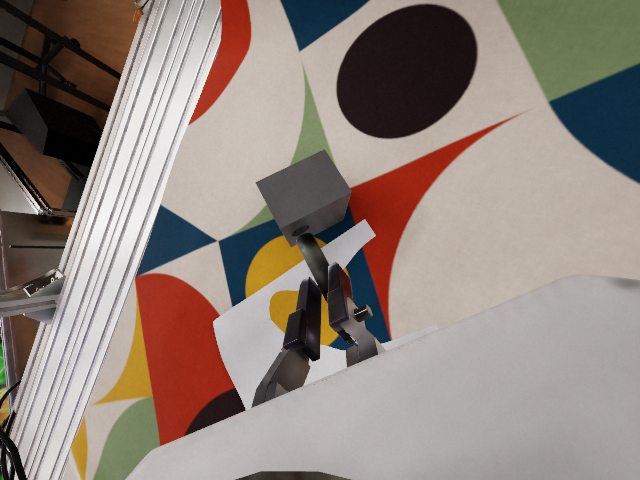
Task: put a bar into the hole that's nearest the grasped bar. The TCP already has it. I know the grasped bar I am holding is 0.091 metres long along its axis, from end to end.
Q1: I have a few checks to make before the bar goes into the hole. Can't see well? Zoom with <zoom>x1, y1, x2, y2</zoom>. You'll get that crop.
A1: <zoom>260, 210, 360, 310</zoom>
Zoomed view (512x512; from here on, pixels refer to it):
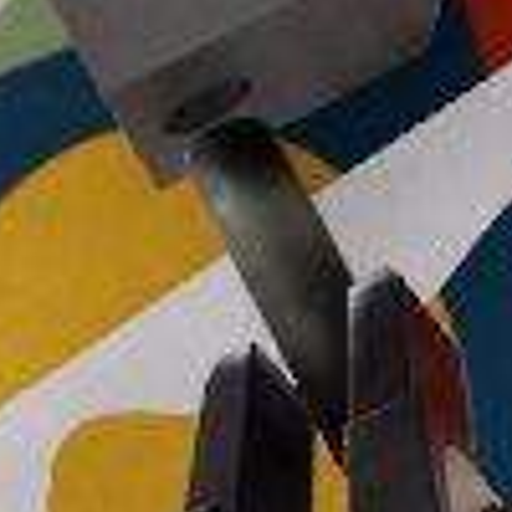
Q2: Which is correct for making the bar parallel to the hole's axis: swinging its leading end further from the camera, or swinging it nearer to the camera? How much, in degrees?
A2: Further, 2 degrees
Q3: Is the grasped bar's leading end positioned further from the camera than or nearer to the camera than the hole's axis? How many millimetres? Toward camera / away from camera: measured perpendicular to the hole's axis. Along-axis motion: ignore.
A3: Can't tell exactly from this view: probably between 7 mm nearer and 5 mm further. I'd look again from closer, or from another side.
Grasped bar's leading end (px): [217, 126]
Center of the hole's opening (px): [207, 107]
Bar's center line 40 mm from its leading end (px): [336, 353]
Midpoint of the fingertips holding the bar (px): [335, 351]
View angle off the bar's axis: 75 degrees
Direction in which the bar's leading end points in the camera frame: [-0.47, -0.86, 0.20]
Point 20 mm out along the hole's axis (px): [268, 216]
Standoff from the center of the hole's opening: 3 mm
